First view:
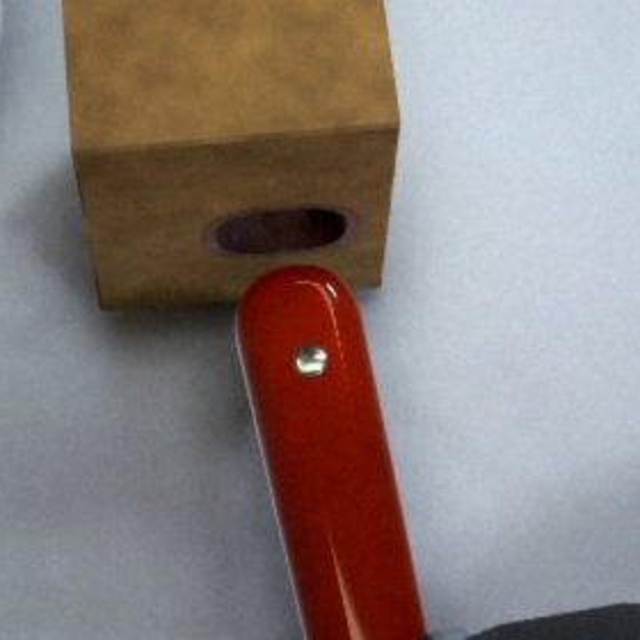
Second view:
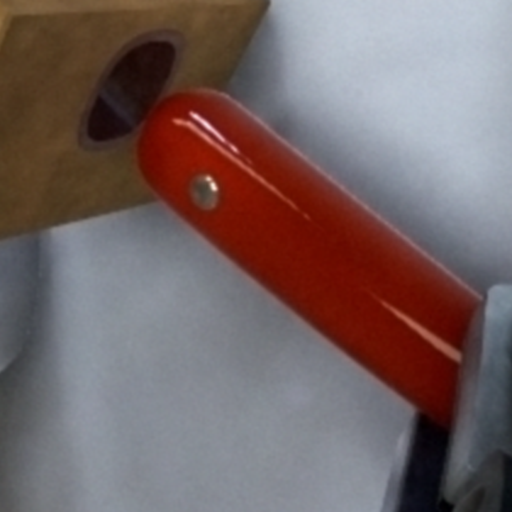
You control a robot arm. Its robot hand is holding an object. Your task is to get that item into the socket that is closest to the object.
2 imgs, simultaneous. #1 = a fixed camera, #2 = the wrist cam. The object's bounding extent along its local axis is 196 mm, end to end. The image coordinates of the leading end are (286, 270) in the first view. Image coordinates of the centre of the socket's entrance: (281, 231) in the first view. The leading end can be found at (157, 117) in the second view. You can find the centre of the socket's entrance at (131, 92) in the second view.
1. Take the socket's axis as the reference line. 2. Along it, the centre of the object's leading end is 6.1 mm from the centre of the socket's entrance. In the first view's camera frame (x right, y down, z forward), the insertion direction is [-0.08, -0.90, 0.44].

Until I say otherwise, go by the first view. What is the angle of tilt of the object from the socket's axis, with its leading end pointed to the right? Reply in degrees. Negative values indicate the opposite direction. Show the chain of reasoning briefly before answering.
Leading end at (286, 270)
30 mm back along its center line: (329, 468)
If it were straight, that would be at (307, 471)
The difference has a component of 21.7 px to the right
At about 7.37 px/mm, that's 21.7 / 7.37 = 2.9 mm
Its rear end leans asin(2.9 / 30) = 6° that way, so its leading end points to the left
Answer: -6
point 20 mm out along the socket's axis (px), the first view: (295, 361)
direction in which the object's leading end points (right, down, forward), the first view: [-0.17, -0.88, 0.45]
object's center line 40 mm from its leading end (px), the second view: (362, 285)
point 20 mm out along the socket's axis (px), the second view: (218, 179)
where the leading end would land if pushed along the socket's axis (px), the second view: (132, 91)
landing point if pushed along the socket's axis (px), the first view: (281, 232)
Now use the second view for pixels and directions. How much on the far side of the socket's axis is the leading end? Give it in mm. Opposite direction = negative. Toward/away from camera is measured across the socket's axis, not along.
0.1
